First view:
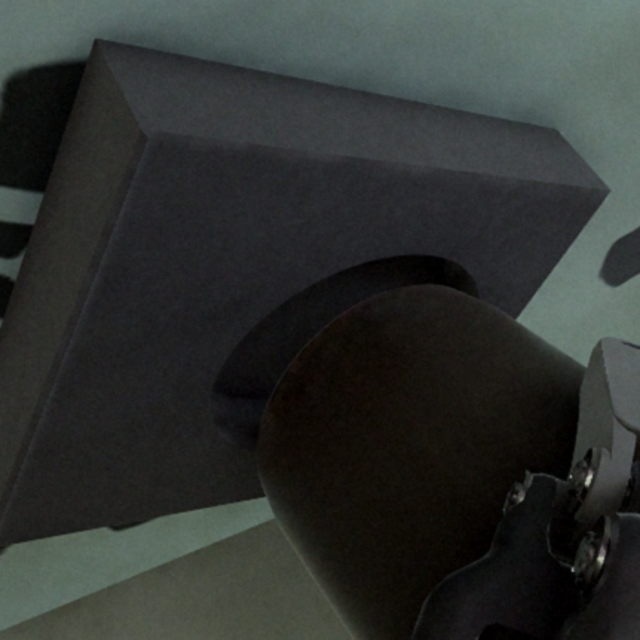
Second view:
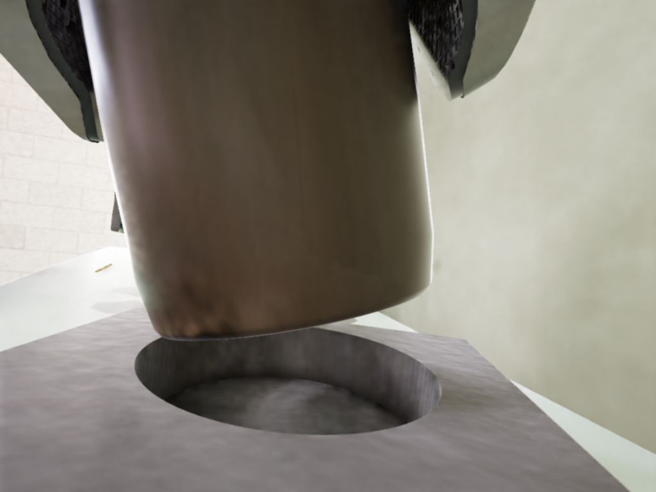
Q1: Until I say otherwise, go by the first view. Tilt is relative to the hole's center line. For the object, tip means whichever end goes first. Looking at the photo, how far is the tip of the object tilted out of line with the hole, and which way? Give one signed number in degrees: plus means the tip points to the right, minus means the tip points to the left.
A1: -12°
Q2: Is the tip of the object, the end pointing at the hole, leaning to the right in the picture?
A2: No
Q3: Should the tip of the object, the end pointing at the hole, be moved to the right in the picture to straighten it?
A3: Yes
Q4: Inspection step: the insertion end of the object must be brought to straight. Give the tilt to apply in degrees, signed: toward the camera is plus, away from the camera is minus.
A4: 11°
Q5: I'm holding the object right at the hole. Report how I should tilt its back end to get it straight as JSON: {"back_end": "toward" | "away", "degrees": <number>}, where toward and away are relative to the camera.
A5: {"back_end": "away", "degrees": 11}
